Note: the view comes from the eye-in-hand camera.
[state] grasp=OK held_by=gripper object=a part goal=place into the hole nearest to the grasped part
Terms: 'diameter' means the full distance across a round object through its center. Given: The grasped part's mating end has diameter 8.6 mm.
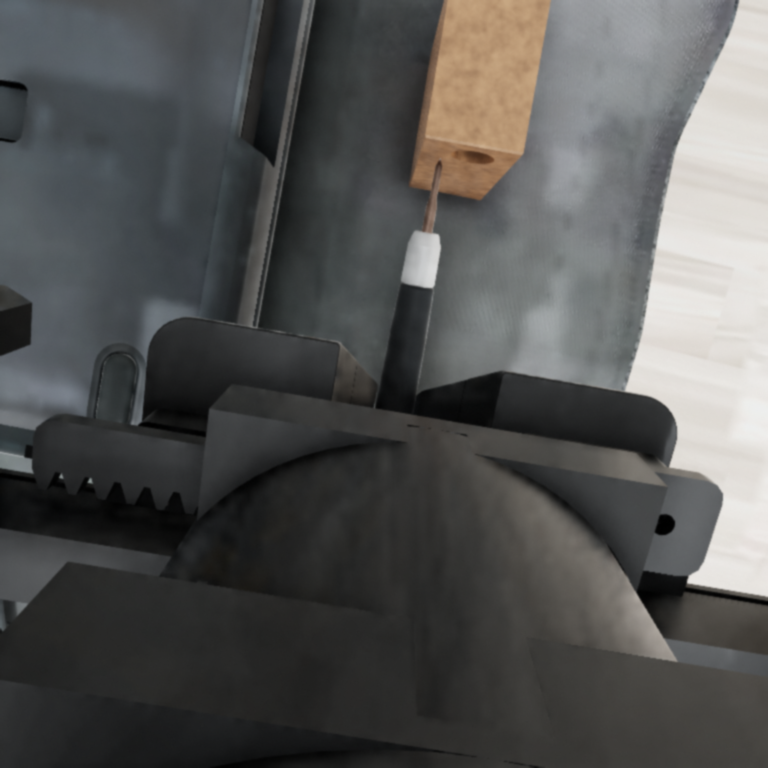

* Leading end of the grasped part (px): (440, 157)
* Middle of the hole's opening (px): (472, 157)
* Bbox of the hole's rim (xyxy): [450, 150, 494, 163]
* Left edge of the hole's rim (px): (450, 153)
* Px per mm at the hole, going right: 4.5
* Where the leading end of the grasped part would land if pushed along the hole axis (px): (440, 156)
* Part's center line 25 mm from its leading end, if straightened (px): (422, 266)

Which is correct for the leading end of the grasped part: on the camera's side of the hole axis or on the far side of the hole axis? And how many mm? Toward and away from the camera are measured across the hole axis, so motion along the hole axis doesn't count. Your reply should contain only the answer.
3.9 mm to the far side

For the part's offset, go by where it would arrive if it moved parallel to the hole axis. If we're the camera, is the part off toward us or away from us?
away from us

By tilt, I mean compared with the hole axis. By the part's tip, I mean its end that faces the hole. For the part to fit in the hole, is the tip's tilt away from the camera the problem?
No

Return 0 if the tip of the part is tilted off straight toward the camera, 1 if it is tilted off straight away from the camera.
0

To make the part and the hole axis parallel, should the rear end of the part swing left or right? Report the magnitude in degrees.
1.0 deg right

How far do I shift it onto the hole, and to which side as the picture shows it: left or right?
7.1 mm to the right
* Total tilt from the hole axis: 10.5 deg
